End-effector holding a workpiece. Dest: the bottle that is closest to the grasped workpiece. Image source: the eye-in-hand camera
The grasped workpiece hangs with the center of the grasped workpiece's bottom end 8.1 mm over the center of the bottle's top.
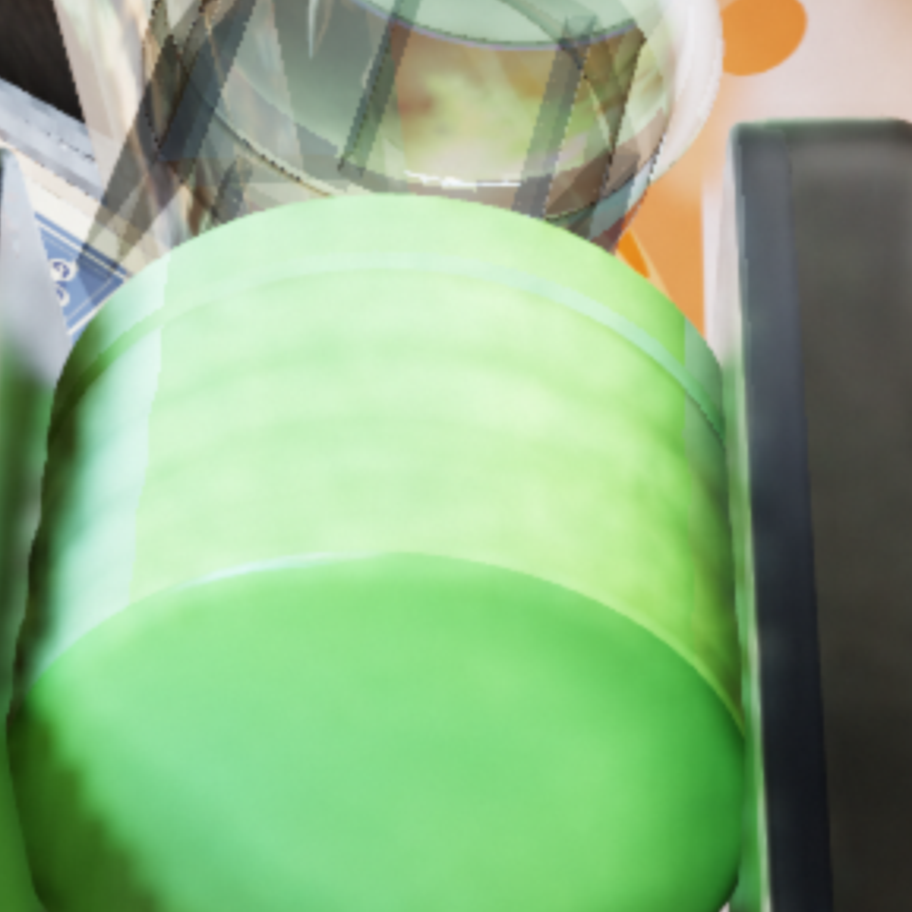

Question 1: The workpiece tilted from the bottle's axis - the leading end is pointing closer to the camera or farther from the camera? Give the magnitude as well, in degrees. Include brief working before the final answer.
Leading end at (396, 457)
10 mm back along its center line: (387, 655)
If it were straight, that would be at (332, 673)
The difference has a component of 26.4 px closer to the camera
At about 16.06 px/mm, that's 26.4 / 16.06 = 1.6 mm
Its back end leans asin(1.6 / 10) = 9° that way, so its leading end points farther from the camera
=> 9° farther
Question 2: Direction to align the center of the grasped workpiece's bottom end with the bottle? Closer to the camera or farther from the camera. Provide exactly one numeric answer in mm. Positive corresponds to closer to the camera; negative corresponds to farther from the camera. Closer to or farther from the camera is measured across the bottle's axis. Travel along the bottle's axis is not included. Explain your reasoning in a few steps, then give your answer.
Leading end at (396, 457), bottle at (328, 329)
Gap along the axis ≈ 8.1 mm
Pushed straight on, it lands at (443, 299)
Its miss has a component of 63.5 px closer to the camera
Scale that way ≈ 16.43 px/mm
Offset = 63.5 / 16.43 = 3.9 mm
=> -3.9
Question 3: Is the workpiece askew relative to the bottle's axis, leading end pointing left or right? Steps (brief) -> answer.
Leading end at (396, 457)
10 mm back along its center line: (387, 655)
If it were straight, that would be at (332, 673)
The difference has a component of 45.9 px right
At about 28.58 px/mm, that's 45.9 / 28.58 = 1.6 mm
Its back end leans asin(1.6 / 10) = 9° that way, so its leading end points left
=> Left
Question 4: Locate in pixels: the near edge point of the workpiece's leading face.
(472, 195)
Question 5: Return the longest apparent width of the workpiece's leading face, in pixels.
693
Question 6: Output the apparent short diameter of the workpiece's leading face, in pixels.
502
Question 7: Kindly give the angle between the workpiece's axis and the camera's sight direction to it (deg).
44
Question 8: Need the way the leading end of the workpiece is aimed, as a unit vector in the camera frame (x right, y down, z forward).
[0.00, -0.67, 0.74]
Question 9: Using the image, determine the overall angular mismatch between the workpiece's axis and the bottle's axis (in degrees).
13
